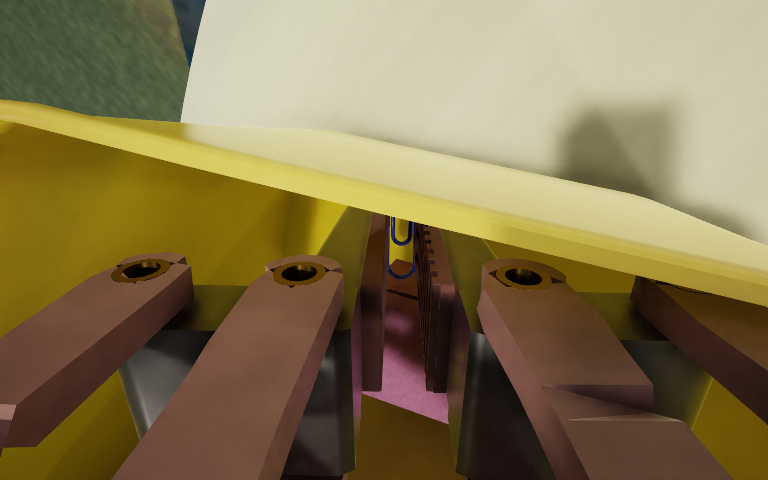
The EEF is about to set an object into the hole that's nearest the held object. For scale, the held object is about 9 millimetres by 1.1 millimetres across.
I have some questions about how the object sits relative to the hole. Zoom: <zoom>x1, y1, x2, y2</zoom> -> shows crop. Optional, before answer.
<zoom>320, 190, 460, 330</zoom>
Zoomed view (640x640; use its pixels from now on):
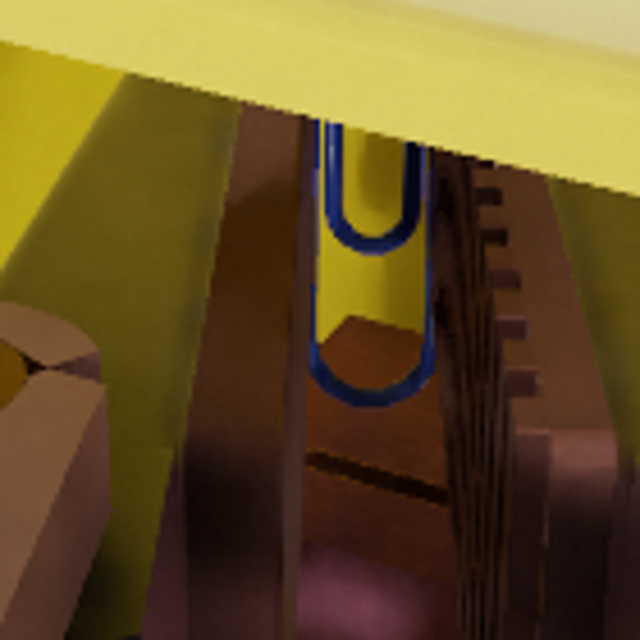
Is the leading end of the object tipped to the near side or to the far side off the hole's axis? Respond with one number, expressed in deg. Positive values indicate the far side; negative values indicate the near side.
-10.5
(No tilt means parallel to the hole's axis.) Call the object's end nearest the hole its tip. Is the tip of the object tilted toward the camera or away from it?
toward
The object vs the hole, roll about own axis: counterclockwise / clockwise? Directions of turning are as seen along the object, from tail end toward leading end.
Counterclockwise
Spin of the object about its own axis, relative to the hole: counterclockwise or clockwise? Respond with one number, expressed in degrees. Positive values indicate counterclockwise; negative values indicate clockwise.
10.7
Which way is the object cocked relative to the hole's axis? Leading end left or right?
Right
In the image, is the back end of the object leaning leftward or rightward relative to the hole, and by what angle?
Leftward, 10.5°
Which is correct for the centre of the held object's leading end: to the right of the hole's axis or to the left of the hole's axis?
Left
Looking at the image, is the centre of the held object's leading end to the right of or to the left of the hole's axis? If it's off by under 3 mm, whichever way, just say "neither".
neither
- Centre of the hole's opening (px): (383, 479)
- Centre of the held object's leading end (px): (369, 407)
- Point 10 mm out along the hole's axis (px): (414, 331)
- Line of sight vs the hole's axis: 65.8°
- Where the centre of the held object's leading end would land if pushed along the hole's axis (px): (355, 475)
